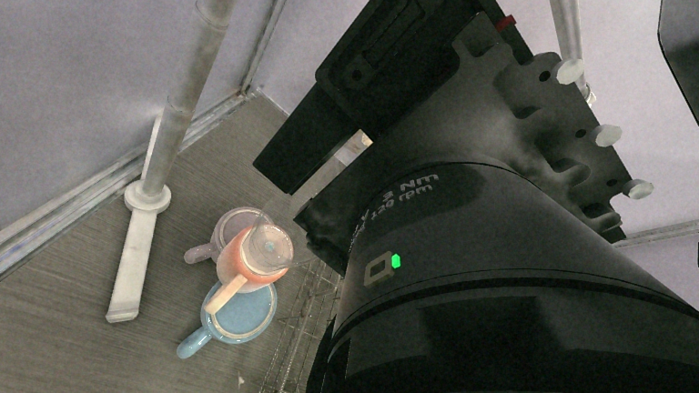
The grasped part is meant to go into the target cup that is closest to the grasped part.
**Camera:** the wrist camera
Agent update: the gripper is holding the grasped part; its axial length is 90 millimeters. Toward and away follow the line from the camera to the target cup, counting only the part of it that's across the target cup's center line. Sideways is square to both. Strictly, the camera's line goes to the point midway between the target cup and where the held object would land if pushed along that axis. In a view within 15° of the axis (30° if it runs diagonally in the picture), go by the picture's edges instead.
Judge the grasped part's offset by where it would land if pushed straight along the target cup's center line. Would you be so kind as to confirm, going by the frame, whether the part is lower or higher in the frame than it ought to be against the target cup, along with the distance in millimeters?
Lower, 7.5 mm
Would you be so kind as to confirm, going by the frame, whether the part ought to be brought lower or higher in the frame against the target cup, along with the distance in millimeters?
Higher, 7.5 mm
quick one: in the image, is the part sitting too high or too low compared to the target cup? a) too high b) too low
b
